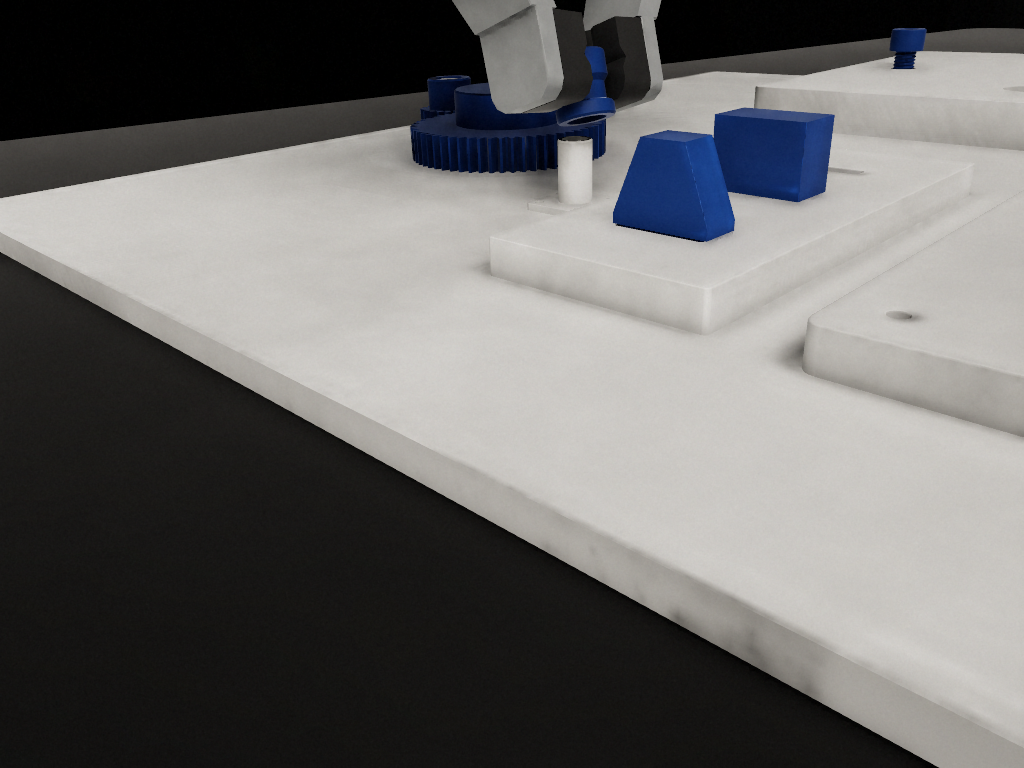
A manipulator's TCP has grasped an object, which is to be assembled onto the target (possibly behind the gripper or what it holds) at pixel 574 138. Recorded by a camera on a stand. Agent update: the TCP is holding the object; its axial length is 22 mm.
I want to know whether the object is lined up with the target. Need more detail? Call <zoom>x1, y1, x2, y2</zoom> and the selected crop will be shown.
<zoom>520, 60, 630, 170</zoom>
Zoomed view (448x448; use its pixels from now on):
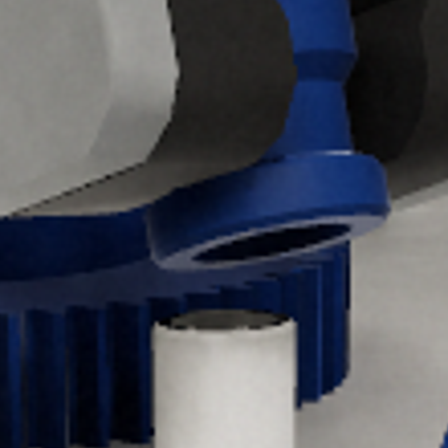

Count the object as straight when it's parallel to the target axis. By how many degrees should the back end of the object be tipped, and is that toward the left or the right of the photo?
9°, toward the right.

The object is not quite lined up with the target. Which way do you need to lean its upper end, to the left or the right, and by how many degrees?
To the right, 9°

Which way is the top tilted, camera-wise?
Away from the camera.

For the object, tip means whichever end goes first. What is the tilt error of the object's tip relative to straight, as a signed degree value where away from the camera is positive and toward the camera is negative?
-17°

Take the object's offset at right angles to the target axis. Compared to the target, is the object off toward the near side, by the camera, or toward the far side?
Toward the near side, 4.4 mm.

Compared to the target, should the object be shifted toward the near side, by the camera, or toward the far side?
Toward the far side, 4.4 mm.
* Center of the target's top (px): (223, 320)
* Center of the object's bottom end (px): (272, 243)
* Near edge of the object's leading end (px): (267, 226)
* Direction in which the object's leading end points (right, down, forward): [0.18, 0.97, 0.14]
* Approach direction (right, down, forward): [0.04, 0.90, 0.43]
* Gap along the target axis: 4.9 mm
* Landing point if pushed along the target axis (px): (272, 332)
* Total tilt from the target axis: 19 deg
